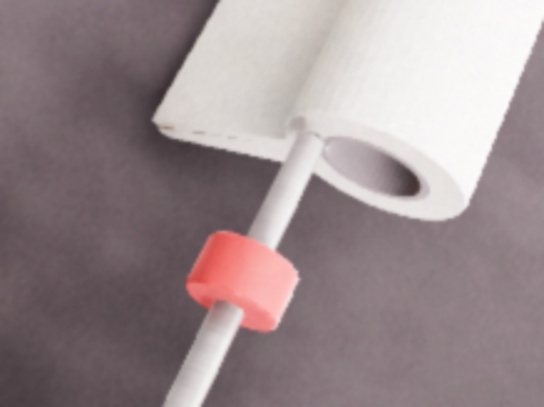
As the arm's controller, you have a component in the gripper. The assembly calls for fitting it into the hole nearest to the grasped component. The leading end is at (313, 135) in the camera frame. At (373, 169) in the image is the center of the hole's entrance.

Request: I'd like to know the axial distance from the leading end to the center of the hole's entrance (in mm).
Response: 2.4 mm
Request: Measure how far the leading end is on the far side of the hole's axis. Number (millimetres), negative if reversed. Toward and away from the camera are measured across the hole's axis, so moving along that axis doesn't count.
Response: -7.8
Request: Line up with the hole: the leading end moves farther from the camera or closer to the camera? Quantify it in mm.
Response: farther, 7.8 mm
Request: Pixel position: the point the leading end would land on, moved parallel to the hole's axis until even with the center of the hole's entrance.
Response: (319, 122)
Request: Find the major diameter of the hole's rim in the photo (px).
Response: 104 px
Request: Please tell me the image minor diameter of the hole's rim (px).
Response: 38 px
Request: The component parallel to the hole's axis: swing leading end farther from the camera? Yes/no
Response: no
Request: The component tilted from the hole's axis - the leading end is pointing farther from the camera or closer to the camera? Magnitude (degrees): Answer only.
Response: farther, 2.9°
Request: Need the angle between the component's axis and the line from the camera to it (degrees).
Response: 65.1°
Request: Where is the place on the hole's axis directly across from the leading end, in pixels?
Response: (367, 182)
